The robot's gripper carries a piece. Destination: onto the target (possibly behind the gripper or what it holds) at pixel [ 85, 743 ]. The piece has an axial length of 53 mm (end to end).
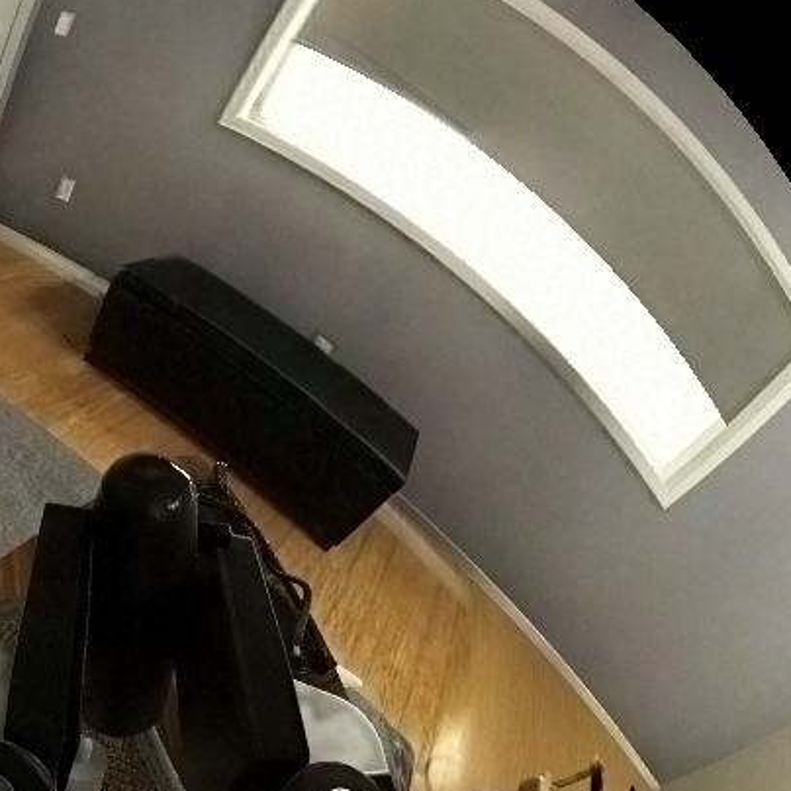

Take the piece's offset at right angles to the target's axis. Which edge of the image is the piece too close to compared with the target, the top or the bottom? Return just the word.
top

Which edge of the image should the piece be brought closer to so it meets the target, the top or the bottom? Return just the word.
bottom

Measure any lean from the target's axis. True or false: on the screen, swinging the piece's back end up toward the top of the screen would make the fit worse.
True

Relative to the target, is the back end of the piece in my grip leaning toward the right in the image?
No

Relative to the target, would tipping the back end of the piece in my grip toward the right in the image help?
Yes
